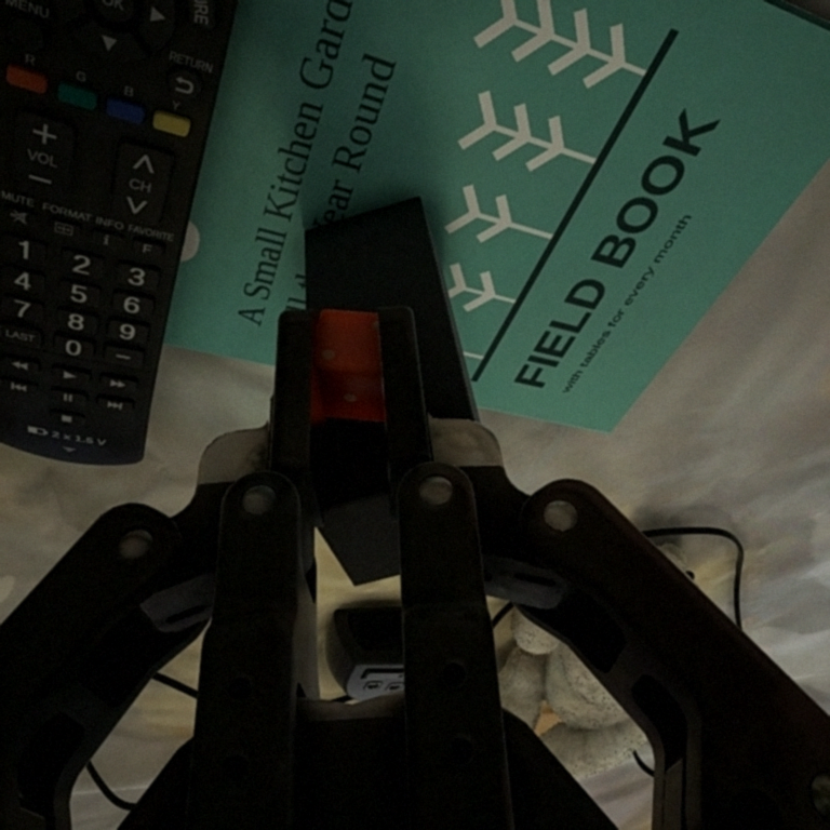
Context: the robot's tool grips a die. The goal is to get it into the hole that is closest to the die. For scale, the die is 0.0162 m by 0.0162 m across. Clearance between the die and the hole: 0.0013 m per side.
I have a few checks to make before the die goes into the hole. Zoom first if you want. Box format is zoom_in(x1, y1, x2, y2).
zoom_in(290, 250, 510, 470)
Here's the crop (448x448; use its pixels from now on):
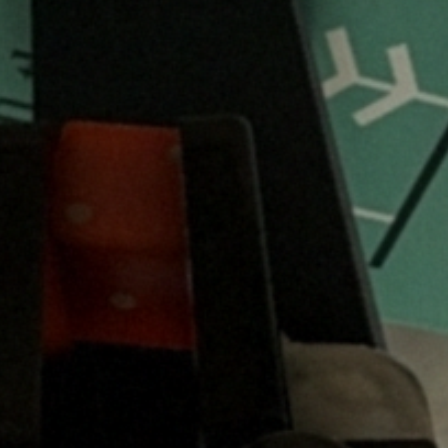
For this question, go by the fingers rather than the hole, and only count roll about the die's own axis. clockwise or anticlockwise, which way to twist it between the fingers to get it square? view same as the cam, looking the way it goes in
anticlockwise
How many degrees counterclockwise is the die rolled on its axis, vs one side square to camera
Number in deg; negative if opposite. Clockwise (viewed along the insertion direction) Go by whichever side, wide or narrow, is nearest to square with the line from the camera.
-15
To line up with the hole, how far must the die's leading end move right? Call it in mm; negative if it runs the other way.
0
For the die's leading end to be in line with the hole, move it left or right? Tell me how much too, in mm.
0 mm
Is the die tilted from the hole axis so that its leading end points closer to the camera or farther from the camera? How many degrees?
12° farther
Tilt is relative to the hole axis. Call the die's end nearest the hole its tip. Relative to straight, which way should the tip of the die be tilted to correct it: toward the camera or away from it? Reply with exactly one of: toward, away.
toward
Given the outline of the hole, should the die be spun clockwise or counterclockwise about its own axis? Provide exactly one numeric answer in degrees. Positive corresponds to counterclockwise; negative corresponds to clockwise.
15
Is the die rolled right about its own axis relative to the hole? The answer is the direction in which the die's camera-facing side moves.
no
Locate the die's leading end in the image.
[142, 286]
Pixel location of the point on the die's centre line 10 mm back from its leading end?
[135, 224]
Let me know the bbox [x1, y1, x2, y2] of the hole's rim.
[91, 270, 269, 439]
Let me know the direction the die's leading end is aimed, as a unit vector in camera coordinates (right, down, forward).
[0.01, 0.58, 0.81]
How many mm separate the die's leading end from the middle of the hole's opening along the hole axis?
10 mm
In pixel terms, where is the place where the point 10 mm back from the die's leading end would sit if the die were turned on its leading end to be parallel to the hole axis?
[110, 217]
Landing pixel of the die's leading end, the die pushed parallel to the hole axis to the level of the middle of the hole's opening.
[173, 352]
